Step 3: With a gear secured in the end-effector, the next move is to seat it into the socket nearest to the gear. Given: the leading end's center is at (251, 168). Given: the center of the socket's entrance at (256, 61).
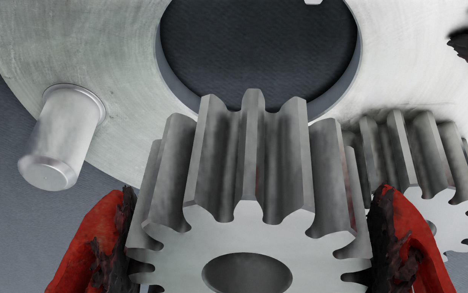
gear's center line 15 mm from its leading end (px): (249, 227)
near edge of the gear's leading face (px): (255, 86)
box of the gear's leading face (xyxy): [151, 87, 353, 228]
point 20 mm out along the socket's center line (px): (253, 119)
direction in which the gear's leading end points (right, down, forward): [0.06, -0.70, 0.71]
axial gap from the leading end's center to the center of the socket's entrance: 31.4 mm
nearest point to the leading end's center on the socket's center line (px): (251, 158)
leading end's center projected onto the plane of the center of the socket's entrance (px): (256, 72)

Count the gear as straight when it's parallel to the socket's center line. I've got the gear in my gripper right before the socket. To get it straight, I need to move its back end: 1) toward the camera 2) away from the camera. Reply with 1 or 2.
2

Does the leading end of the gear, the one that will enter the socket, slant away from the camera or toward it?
away

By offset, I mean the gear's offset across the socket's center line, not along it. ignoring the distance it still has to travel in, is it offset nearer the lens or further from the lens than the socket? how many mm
further from the lens, 3.3 mm

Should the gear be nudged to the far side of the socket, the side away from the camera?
No
